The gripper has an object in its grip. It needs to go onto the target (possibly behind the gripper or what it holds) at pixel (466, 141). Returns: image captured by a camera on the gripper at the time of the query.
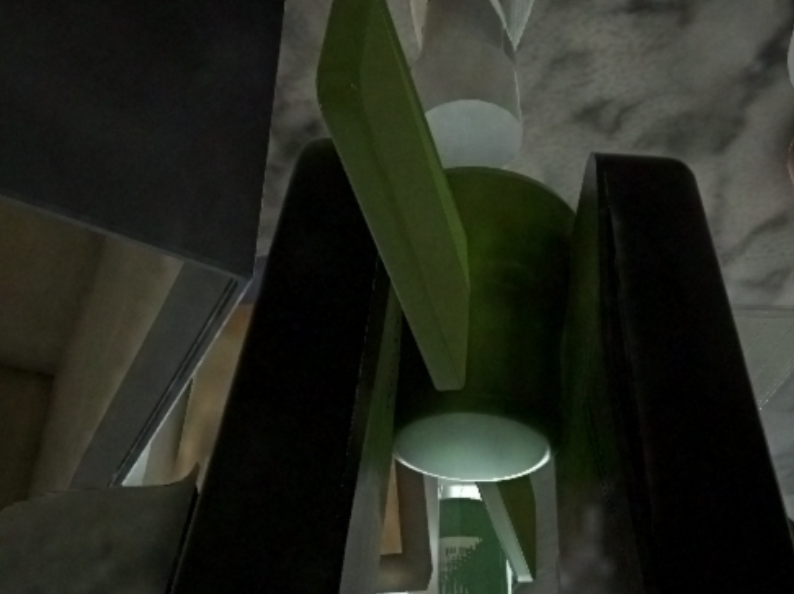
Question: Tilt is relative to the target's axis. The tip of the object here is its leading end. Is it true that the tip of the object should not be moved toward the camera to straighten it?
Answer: No
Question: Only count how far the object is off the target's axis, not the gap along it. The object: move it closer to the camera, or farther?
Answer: Closer
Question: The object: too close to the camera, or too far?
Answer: Too far
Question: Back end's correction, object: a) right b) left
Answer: a
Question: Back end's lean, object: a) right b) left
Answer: b
